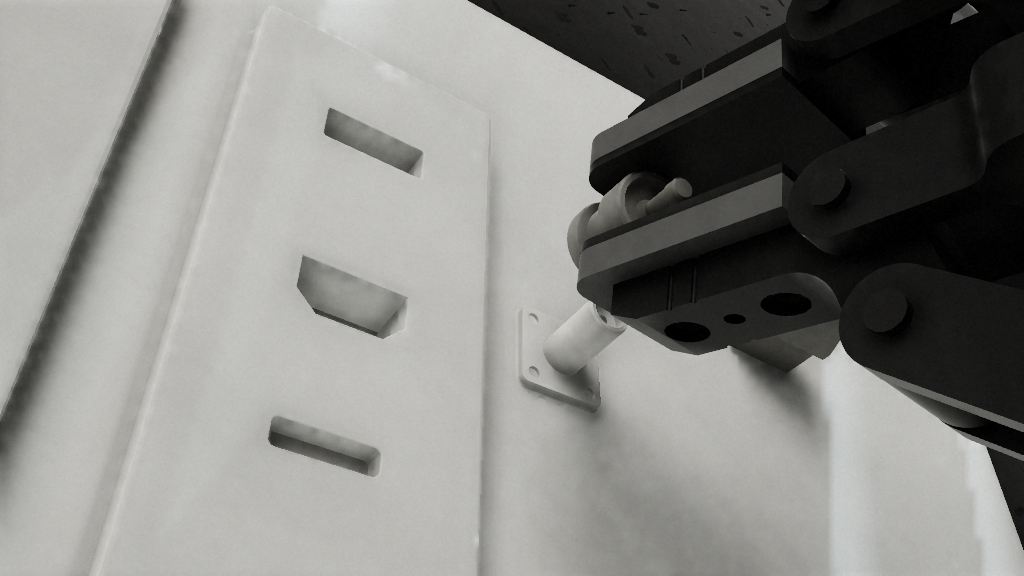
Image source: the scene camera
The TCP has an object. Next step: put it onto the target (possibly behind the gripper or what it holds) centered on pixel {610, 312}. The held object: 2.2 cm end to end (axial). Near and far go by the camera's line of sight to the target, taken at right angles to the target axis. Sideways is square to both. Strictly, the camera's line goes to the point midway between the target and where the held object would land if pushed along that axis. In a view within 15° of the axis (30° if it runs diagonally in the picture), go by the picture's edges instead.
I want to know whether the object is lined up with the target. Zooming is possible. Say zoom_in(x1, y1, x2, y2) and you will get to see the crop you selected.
zoom_in(410, 100, 710, 400)
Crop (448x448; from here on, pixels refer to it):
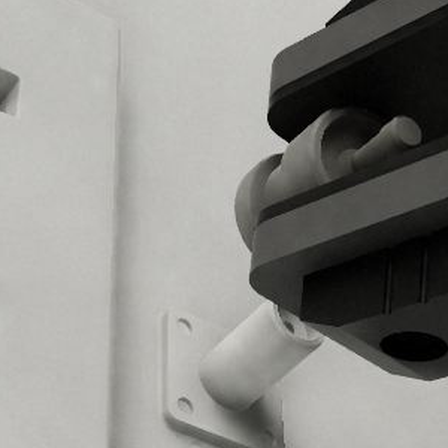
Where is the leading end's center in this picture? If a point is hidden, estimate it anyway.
[291, 224]
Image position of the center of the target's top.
[299, 317]
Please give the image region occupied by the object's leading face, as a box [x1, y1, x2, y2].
[232, 163, 348, 286]
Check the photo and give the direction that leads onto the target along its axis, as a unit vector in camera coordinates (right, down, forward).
[-0.54, 0.55, 0.64]
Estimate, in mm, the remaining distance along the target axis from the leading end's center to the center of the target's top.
13.2 mm
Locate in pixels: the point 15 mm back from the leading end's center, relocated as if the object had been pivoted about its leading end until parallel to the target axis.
[378, 140]
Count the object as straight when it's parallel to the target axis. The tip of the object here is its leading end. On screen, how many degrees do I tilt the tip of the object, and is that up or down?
3.9°, down
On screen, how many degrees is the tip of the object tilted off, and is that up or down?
3.9°, up
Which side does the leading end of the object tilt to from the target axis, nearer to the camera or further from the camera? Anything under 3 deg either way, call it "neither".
further
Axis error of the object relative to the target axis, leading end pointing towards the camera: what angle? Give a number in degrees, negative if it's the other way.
-14.9
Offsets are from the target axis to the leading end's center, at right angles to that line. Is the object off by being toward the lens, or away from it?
Toward the lens, 7.2 mm.
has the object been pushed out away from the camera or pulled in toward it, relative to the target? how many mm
pulled in toward the camera, 7.2 mm
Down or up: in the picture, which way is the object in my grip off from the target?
up
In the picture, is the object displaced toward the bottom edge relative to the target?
No
